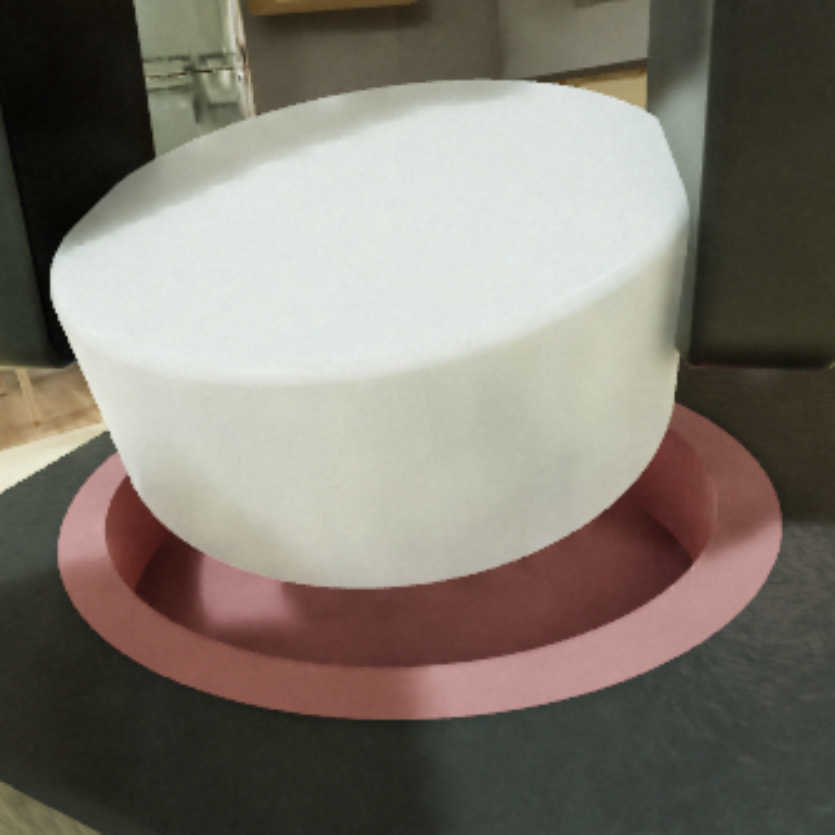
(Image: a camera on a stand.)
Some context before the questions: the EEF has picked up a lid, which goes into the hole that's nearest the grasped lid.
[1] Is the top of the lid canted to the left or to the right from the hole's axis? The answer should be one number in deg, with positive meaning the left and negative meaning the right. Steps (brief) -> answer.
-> Lower end at (377, 368)
10 mm back along its center line: (360, 265)
If it were straight, that would be at (365, 251)
The difference has a component of 6.7 px to the left
At about 12.86 px/mm, that's 6.7 / 12.86 = 0.5 mm
Its top leans asin(0.5 / 10) = 3° that way, so its lower end points to the right
Answer: 3
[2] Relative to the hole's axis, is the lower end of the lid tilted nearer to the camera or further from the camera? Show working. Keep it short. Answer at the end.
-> If it were straight, the lid would be seen about 71° from end-on
It's seen about 53° from end-on
Its top leans 71 - 53 = 18° nearer to the camera, so its lower end points further from the camera
Answer: further
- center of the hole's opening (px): (388, 464)
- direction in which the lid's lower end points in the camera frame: [0.21, 0.79, 0.57]
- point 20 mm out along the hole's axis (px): (367, 241)
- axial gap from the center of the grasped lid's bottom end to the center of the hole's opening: 9.3 mm
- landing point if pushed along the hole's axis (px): (386, 467)
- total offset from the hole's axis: 0.5 mm
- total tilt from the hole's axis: 18 deg
